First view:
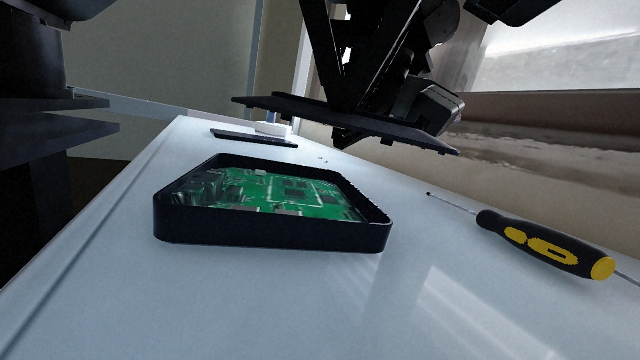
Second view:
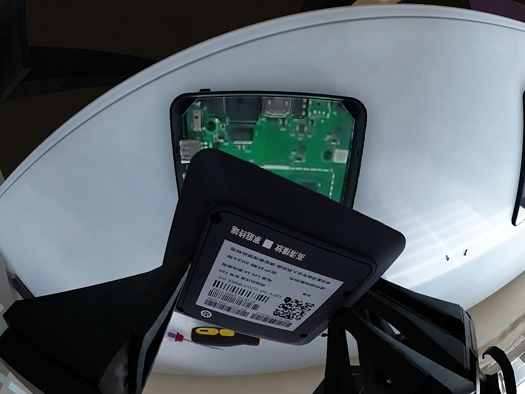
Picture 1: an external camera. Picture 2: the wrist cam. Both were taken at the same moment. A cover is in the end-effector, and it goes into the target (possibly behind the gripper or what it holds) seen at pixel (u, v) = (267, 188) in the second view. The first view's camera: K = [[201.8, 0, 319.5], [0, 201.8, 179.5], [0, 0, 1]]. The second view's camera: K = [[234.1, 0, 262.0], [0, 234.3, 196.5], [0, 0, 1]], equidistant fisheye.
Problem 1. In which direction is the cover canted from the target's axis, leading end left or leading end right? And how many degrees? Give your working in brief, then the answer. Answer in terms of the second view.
Leading end at (268, 278)
10 mm back along its center line: (268, 293)
If it were straight, that would be at (268, 293)
The difference has a component of 0.6 px left
At about 2.07 px/mm, that's 0.6 / 2.07 = 0.3 mm
Its back end leans asin(0.3 / 10) = 2° that way, so its leading end points right
Answer: 2° right

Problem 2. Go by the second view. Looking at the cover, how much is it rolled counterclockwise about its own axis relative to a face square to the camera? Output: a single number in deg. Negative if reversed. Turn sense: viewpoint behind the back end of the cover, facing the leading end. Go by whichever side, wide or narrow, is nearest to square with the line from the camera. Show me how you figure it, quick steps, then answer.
Across its leading end, its midline runs from (169, 241) to (349, 301)
Square to the camera, that would run from (170, 271) to (366, 275)
So it's rolled about 24° clockwise
Answer: -24

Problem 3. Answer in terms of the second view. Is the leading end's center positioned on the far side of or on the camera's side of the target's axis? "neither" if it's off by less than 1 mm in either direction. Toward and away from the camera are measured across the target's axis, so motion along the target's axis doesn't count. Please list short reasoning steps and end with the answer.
The second view: leading end at (268, 278), target at (267, 188)
The first view: leading end at (343, 131), target at (285, 179)
Let g be the gap along the axis, d the offset away from the second view's camera, and s the offset to the right in the second view
s ≈ -0.6 mm
In the second view it looks 46.1 mm out along the axis: 0.4 g + 0.91 d = 46.1
In the first view it looks 38.8 mm out along the axis: 0.96 g + 0.04 d + 0.28 s = 38.8
Solving: g = 39.2 mm, d = 33.4 mm
Answer: Far side

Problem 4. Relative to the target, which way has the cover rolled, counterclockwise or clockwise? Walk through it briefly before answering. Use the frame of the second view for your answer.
Across its leading end, its midline runs from (169, 241) to (349, 301)
Matched to the target, that would run from (170, 270) to (365, 276)
So it's rolled about 23° clockwise
Answer: Clockwise

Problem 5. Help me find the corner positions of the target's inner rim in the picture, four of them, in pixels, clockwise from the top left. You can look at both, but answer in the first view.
(146, 201), (220, 152), (336, 170), (397, 225)

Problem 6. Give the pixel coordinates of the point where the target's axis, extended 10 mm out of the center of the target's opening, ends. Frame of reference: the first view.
(288, 165)

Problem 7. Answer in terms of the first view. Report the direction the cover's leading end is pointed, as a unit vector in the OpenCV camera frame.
[-0.22, 0.93, 0.28]

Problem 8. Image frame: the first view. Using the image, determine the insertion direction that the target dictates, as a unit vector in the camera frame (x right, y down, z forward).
[-0.21, 0.94, 0.25]

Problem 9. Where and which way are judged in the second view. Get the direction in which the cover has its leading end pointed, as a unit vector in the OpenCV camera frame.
[0.04, -0.45, 0.89]

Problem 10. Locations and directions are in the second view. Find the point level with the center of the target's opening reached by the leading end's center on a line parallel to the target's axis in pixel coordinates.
(267, 235)

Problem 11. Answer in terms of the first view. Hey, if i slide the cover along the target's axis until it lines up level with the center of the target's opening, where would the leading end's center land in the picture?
(330, 185)

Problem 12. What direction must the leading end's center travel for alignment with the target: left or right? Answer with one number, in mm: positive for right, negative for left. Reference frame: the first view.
-32.1

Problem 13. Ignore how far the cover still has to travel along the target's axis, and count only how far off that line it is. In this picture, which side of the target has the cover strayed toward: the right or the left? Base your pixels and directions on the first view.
It has strayed toward the right.

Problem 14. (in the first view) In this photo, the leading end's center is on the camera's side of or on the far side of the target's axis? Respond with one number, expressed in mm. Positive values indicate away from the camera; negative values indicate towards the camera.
8.2

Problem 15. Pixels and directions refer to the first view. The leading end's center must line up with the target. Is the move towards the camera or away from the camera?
Towards

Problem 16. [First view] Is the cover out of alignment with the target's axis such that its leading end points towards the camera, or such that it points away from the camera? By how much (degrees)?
2° away

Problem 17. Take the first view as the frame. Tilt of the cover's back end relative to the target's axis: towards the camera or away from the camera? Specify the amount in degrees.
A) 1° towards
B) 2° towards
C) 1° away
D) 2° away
B
